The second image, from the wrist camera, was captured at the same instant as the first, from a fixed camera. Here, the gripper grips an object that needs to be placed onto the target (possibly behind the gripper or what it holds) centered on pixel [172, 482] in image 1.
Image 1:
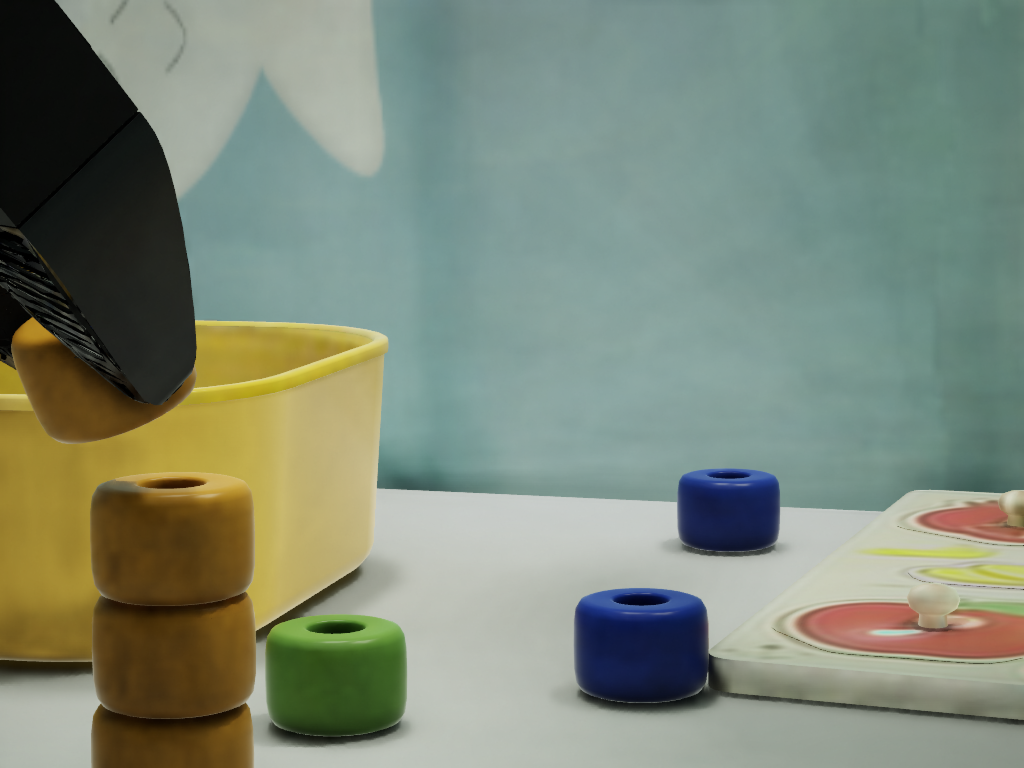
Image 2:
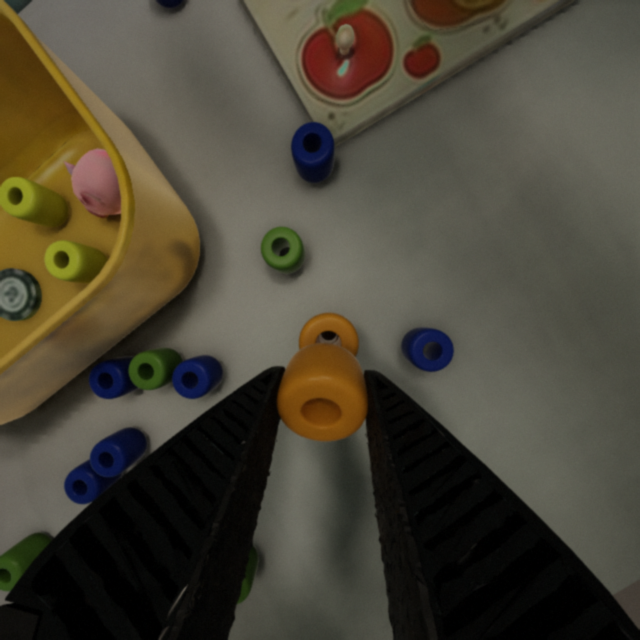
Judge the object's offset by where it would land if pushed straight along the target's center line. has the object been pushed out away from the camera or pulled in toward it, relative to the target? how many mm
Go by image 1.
pulled in toward the camera, 3.1 mm

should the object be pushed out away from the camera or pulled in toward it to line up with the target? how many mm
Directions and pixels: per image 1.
pushed out away from the camera, 3.1 mm

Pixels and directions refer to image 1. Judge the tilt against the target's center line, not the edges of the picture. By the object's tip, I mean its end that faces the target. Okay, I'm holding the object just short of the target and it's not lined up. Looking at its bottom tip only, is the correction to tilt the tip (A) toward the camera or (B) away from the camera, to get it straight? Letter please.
A

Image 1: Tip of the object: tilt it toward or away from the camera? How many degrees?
Toward, 11°

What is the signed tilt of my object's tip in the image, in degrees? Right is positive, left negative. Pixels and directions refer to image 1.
19°

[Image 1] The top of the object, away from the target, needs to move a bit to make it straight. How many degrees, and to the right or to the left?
19° to the right

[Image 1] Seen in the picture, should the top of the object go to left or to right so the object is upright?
right

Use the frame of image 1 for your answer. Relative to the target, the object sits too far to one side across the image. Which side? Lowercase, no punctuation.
left

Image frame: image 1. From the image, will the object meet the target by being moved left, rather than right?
No
